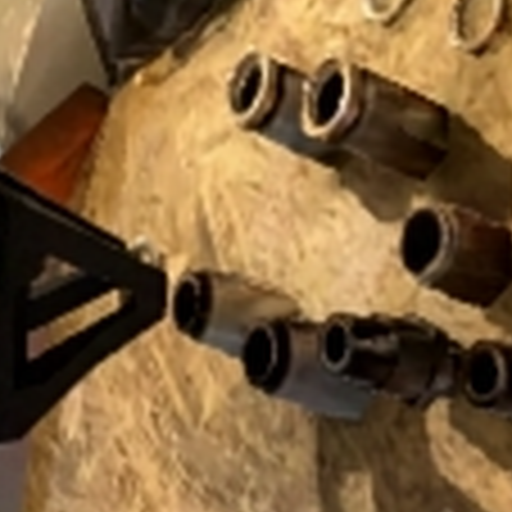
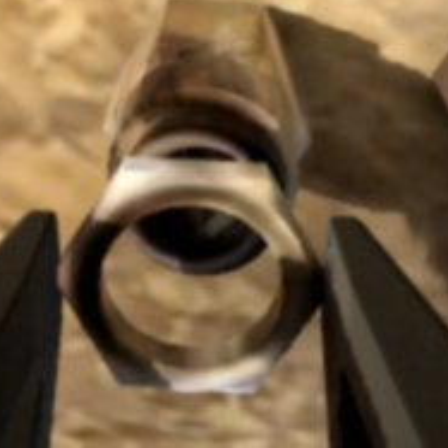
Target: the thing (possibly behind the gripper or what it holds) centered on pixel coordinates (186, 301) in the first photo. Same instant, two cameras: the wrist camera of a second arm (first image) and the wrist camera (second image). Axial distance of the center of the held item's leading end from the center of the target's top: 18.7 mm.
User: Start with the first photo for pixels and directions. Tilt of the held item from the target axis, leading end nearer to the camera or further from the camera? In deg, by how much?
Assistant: 2 degrees further
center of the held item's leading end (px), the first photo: [145, 283]
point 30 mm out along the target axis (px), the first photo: [118, 281]
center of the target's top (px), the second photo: [200, 200]
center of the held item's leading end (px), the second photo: [191, 268]
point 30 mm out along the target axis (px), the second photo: [186, 348]
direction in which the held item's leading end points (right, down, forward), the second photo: [0.05, -0.26, 0.97]
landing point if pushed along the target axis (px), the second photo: [199, 187]
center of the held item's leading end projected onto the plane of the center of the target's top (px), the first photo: [187, 295]
